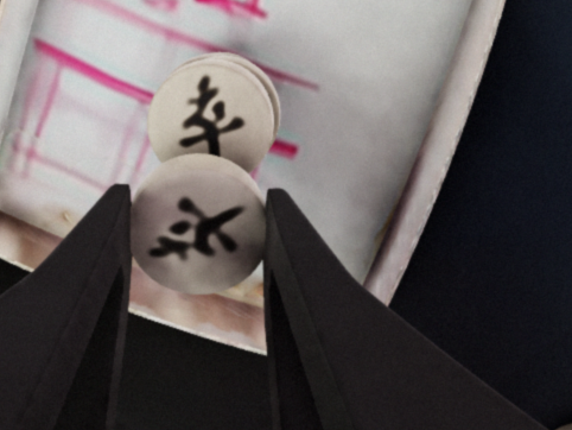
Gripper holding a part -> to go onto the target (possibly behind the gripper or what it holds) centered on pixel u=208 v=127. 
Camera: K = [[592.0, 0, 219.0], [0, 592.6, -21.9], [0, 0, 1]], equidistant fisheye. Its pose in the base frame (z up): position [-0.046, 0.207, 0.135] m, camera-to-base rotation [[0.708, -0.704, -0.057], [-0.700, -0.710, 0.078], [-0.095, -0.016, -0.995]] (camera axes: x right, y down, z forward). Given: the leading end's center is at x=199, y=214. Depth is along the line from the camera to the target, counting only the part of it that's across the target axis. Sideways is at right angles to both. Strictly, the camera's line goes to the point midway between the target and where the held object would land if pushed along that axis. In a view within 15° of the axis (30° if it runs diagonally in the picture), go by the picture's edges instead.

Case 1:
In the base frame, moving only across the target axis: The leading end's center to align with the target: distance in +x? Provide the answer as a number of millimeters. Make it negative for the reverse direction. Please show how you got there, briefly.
Move right ≈ -4.8 mm, along [0.41, -0.91, 0.00]
Move away from the camera ≈ -15.5 mm, along [-0.91, -0.41, 0.00]
x: -4.8 × 0.41 + -15.5 × -0.91 = 12.1 mm
=> +12.1

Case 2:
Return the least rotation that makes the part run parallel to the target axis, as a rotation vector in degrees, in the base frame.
[-5, -4, 0]

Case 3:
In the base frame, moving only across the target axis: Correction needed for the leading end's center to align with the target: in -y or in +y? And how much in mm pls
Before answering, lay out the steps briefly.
Move right ≈ -4.8 mm, along [0.41, -0.91, 0.00]
Move away from the camera ≈ -15.5 mm, along [-0.91, -0.41, 0.00]
y: -4.8 × -0.91 + -15.5 × -0.41 = 10.7 mm
=> 10.7 mm +y

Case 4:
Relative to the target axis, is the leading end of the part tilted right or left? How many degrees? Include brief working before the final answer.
Leading end at x=199, y=214
10 mm back along its center line: x=198, y=234
If it were straight, that would be at x=192, y=234
The difference has a component of 5.8 px right
At about 5.47 px/mm, that's 5.8 / 5.47 = 1.1 mm
Its tail end leans asin(1.1 / 10) = 6° that way, so its leading end points left
=> 6° left

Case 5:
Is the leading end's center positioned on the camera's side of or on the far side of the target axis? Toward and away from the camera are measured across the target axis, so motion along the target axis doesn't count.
Far side

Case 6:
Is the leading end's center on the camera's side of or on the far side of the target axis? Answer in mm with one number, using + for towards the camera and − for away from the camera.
-15.5

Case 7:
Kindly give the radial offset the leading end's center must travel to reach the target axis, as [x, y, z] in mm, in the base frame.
[12.2, 10.8, 0.0]
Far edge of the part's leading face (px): x=176, y=267
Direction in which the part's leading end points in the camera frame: [-0.01, 0.00, 1.00]

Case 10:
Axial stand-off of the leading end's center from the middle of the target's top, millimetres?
Can't tell exactly from nearly end-on: roughly 1 to 15 mm. A side view would settle it.
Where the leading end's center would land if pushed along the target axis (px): x=203, y=200
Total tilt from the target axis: 6°
